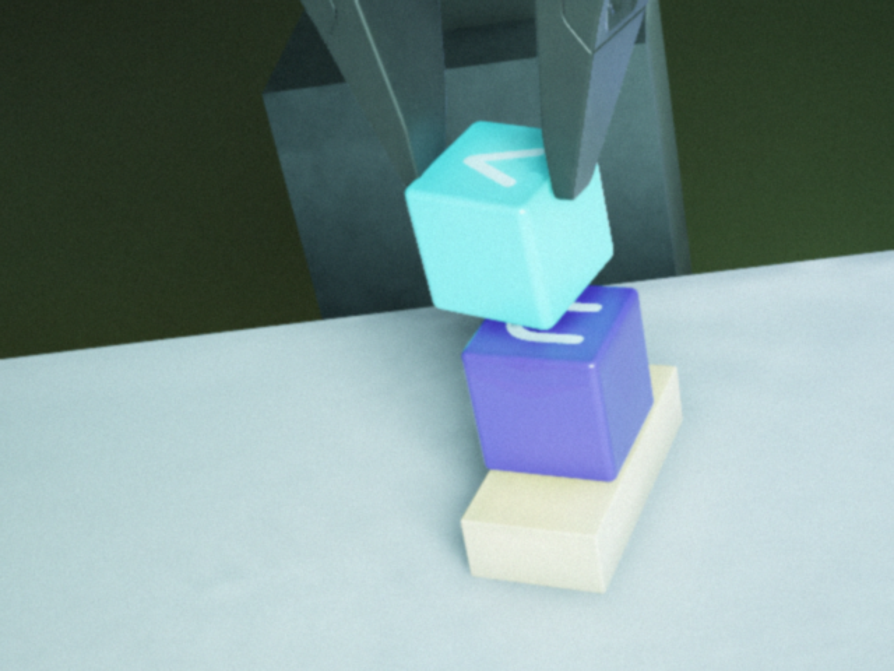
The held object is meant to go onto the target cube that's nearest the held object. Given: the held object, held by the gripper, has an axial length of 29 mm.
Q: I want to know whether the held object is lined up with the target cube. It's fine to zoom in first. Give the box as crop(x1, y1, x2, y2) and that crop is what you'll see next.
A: crop(350, 80, 730, 460)
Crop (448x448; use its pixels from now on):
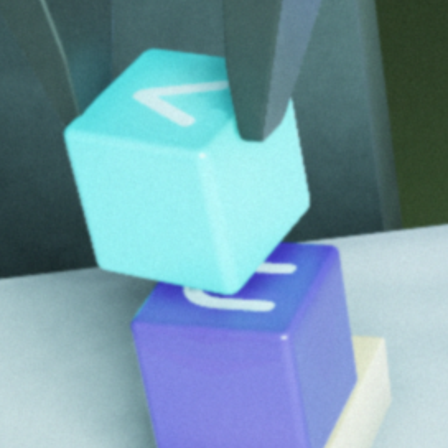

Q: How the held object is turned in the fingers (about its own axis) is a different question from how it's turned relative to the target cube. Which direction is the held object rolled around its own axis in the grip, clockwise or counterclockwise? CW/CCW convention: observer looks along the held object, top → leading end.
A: clockwise

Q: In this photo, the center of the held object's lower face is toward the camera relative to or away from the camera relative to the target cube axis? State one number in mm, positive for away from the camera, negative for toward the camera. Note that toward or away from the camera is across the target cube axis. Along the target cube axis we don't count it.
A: 14

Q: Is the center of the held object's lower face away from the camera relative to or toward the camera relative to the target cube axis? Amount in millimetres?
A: away, 14 mm

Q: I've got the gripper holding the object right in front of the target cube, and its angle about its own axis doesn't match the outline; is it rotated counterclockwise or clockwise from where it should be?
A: It's rotated 11° clockwise from where it should be.

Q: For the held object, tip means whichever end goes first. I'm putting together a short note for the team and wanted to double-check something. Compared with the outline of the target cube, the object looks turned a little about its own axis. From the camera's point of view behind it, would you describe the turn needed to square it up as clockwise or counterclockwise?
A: Counterclockwise

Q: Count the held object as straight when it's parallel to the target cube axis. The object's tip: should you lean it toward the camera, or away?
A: toward

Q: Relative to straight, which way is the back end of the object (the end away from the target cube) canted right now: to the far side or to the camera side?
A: Camera side

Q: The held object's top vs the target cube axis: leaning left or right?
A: left
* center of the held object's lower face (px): (205, 238)
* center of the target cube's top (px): (235, 282)
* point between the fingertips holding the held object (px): (183, 125)
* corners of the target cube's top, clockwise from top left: (186, 234), (341, 242), (289, 336), (125, 324)
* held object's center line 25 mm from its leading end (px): (178, 118)
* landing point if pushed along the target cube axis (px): (206, 247)
